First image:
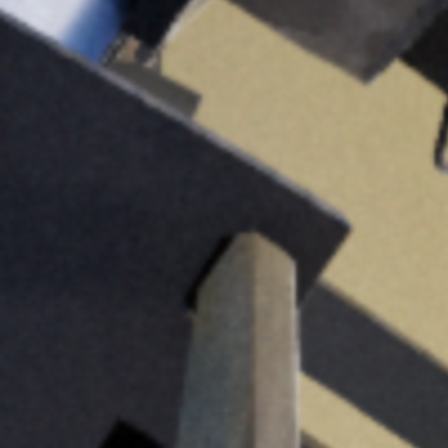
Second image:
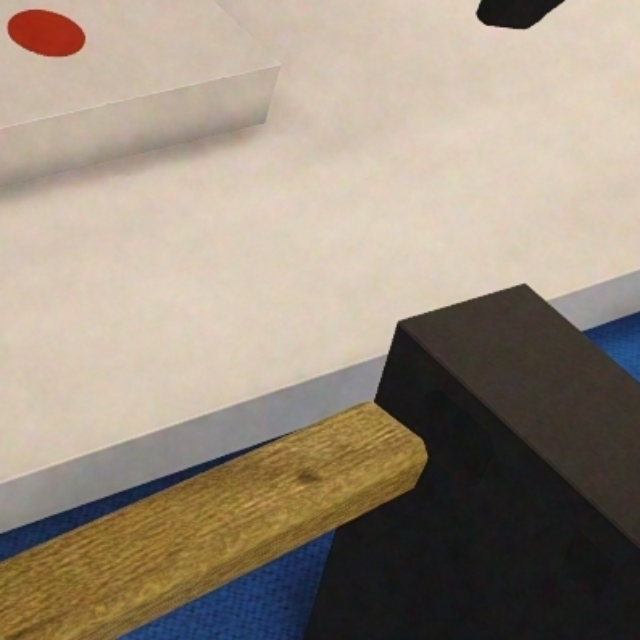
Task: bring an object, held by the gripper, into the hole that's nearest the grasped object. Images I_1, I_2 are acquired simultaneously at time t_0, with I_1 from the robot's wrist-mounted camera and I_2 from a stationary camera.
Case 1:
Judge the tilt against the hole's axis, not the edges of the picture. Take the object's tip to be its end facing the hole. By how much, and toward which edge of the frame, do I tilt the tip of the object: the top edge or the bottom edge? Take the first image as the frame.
9° toward the bottom edge
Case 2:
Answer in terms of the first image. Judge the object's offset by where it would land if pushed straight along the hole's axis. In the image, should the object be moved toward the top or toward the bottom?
Bottom
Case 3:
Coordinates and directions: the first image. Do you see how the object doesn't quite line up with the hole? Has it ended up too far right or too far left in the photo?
It's ended up too far right.
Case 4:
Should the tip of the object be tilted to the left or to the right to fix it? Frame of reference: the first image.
The tip should be tilted to the left.
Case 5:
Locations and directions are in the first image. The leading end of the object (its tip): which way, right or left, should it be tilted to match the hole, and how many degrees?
Left, 3°
